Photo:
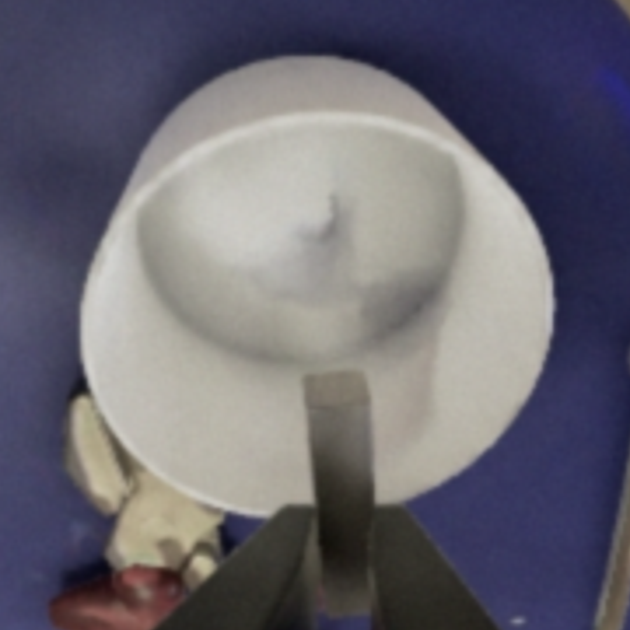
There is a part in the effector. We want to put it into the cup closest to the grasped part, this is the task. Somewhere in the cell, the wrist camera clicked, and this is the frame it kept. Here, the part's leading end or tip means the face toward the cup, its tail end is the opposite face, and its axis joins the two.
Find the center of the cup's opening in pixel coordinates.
[321, 344]

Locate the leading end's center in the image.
[340, 484]

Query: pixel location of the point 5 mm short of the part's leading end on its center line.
[344, 511]

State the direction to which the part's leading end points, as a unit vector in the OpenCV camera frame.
[-0.11, -0.67, 0.73]

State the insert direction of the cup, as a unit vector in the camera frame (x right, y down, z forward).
[-0.10, -0.69, 0.72]

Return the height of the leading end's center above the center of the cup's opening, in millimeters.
24.1 mm

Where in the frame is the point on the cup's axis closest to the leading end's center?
[336, 449]

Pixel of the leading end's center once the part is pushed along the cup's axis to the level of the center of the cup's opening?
[324, 376]

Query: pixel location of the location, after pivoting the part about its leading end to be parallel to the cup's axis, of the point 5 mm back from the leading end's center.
[344, 512]

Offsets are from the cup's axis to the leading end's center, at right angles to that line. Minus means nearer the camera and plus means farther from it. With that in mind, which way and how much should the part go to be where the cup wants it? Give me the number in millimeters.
-5.4 mm

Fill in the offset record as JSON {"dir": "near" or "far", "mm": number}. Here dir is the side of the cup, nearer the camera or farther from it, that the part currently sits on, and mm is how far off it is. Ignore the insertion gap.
{"dir": "far", "mm": 5.4}

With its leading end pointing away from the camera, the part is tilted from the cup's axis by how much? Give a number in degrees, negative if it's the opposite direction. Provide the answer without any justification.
0.9
